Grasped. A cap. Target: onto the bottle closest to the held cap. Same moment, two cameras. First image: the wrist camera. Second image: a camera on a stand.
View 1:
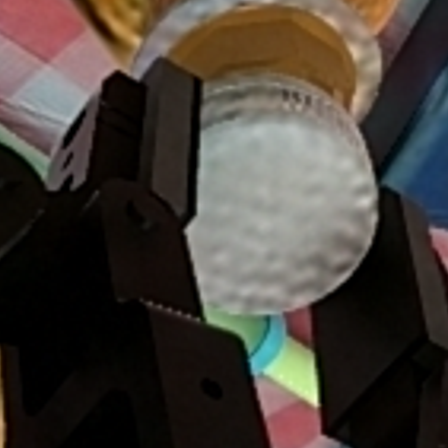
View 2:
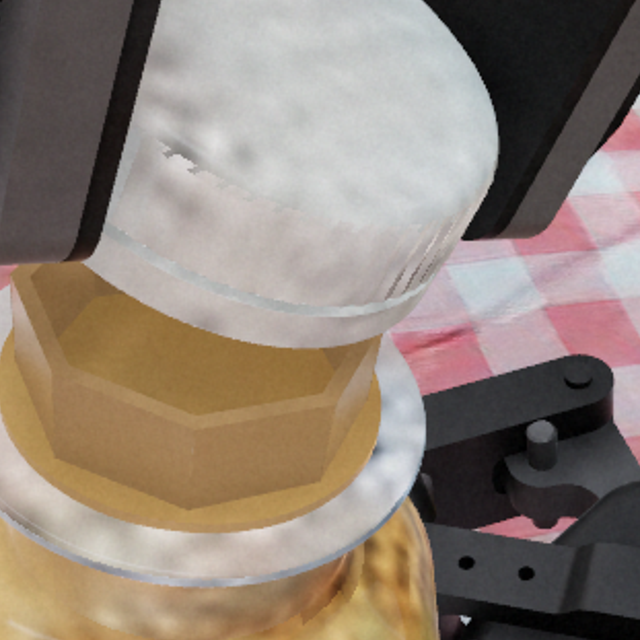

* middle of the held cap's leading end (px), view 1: [253, 175]
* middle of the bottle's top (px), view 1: [264, 128]
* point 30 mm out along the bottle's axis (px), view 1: [291, 267]
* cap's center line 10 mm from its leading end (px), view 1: [258, 209]
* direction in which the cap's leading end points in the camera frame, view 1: [-0.08, -0.50, 0.87]
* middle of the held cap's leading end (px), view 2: [228, 173]
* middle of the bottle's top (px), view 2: [204, 298]
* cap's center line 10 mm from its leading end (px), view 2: [273, 71]
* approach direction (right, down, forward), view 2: [-0.25, 0.62, 0.75]
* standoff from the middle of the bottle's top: 10 mm
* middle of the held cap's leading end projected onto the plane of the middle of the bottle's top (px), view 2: [220, 277]
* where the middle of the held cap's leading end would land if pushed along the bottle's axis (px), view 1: [245, 131]
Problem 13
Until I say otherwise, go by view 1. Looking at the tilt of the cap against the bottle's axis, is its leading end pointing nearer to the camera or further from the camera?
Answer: further
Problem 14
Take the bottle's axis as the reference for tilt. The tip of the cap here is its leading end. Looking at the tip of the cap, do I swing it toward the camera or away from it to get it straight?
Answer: Toward
